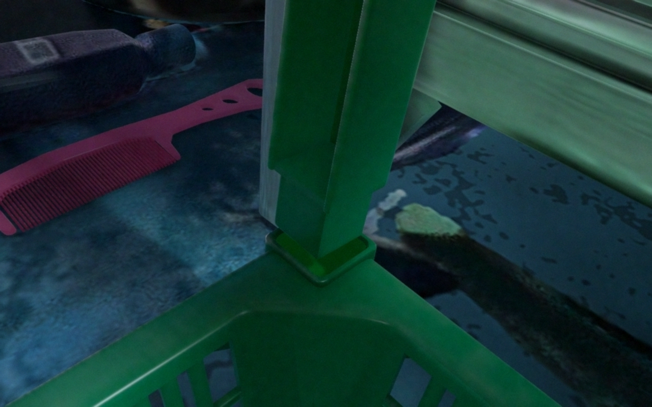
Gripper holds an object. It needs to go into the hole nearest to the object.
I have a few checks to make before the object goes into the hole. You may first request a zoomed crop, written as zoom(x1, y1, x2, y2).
zoom(140, 0, 480, 340)
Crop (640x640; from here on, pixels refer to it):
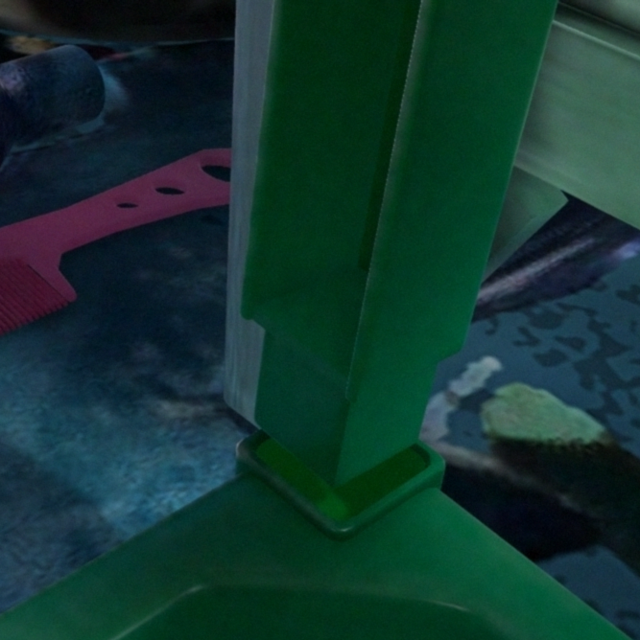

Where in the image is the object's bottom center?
(335,434)

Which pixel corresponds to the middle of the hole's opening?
(342,452)

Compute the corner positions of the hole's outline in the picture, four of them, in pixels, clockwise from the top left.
(247,445), (343,390), (436,459), (340,523)

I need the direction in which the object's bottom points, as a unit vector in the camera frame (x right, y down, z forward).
[-0.15, 0.77, 0.61]

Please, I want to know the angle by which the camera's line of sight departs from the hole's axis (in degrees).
45.9 degrees

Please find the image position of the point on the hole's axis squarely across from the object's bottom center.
(343,444)

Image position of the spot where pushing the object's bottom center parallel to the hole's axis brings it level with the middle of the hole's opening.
(334,441)

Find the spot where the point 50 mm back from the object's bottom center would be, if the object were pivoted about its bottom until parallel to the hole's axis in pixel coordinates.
(379,90)

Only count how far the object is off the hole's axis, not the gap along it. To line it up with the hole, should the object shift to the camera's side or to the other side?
the camera's side

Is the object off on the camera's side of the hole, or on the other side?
the other side

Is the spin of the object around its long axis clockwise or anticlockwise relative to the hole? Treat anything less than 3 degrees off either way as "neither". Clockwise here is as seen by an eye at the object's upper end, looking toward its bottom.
neither

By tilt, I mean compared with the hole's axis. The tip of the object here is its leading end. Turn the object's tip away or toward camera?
away

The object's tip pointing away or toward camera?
toward

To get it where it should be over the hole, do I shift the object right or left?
right

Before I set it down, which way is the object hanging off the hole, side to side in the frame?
Left
